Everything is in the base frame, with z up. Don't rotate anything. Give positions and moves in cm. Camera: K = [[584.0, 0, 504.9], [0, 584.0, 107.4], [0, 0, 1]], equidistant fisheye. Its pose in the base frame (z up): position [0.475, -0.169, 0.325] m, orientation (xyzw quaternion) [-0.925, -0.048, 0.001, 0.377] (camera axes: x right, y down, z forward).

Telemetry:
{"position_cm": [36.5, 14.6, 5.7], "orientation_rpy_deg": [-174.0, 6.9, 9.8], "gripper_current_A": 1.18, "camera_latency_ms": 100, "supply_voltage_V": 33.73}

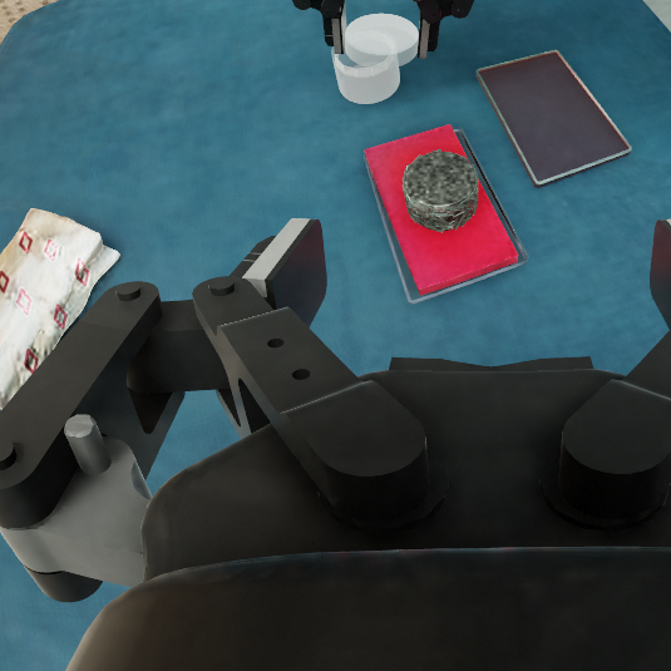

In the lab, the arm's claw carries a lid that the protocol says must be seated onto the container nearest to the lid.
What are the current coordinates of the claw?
[36.5, 14.6, 5.7]
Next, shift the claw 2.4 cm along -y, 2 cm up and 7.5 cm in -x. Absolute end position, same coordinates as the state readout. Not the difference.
[29.0, 12.2, 7.7]
